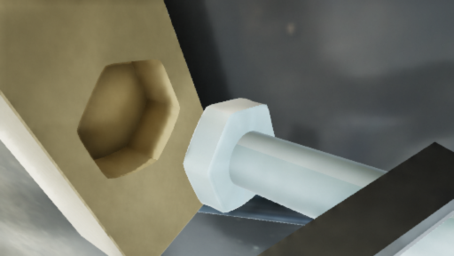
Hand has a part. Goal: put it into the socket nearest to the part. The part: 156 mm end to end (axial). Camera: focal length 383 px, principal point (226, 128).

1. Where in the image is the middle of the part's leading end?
(217, 147)
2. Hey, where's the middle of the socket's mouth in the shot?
(134, 118)
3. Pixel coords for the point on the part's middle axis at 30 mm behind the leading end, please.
(298, 177)
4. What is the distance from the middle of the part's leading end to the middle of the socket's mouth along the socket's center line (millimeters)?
24 mm
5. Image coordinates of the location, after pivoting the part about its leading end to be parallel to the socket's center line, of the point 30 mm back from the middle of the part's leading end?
(299, 176)
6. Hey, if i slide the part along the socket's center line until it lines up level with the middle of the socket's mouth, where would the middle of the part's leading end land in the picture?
(166, 129)
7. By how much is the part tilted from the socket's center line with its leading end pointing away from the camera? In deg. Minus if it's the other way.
1.0
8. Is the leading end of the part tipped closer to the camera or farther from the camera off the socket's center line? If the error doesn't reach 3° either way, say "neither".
neither
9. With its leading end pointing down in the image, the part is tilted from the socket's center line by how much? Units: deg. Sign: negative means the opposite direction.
-0.4
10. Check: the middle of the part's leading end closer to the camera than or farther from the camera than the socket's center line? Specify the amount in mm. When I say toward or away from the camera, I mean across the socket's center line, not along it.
Farther, 16 mm
